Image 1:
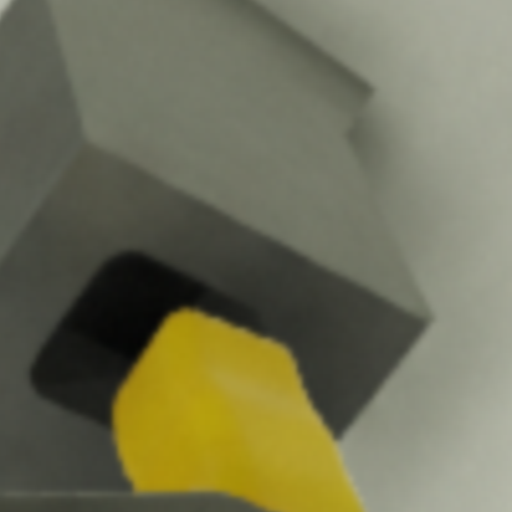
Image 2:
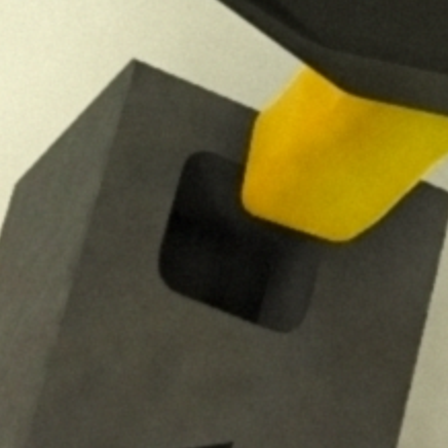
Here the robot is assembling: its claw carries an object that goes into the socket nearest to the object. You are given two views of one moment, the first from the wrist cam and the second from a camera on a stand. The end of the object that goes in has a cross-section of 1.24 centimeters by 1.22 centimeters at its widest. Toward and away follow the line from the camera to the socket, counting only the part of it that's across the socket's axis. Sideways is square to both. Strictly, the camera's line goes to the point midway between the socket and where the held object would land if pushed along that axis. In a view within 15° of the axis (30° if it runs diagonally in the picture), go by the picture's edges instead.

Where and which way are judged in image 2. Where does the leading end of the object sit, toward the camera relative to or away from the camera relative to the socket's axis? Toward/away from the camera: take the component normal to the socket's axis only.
away
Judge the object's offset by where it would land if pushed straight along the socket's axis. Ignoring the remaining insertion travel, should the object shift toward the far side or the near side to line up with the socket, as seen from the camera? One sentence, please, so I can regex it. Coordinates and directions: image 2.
It should shift toward the near side.
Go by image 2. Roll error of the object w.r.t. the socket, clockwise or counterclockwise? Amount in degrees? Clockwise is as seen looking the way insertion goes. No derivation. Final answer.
5 deg counterclockwise
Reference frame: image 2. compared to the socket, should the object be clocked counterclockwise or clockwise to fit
clockwise
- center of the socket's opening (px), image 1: (146, 353)
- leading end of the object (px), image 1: (197, 368)
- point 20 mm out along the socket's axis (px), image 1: (186, 492)
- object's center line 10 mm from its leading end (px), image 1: (222, 438)
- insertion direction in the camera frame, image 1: [-0.19, -0.41, 0.89]
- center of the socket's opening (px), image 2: (244, 242)
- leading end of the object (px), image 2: (293, 184)
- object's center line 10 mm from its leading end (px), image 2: (339, 145)
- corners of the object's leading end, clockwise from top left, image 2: (248, 117), (352, 152), (337, 251), (232, 215)
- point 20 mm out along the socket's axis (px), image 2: (332, 167)
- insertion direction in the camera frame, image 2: [-0.30, 0.37, 0.88]
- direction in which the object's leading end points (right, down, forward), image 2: [-0.32, 0.37, 0.87]
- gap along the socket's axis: 7.2 mm
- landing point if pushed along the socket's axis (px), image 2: (262, 210)
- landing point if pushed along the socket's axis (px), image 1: (183, 322)
